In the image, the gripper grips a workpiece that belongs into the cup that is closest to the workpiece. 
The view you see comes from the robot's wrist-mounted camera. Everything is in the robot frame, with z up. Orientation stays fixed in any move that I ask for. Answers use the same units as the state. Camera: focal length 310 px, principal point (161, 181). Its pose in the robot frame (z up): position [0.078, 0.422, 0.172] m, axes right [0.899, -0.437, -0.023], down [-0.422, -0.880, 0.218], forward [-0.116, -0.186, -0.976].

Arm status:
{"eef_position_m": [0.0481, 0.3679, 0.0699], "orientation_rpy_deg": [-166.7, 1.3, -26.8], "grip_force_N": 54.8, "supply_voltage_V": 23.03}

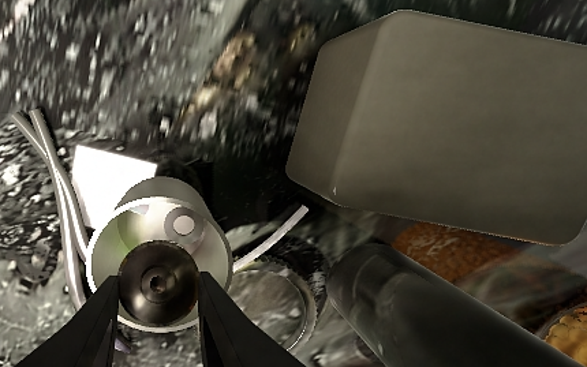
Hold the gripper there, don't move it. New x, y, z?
[0.0481, 0.3679, 0.0699]

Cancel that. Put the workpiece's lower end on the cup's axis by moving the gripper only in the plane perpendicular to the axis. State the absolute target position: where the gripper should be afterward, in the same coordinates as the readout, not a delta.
[0.0483, 0.3683, 0.0699]
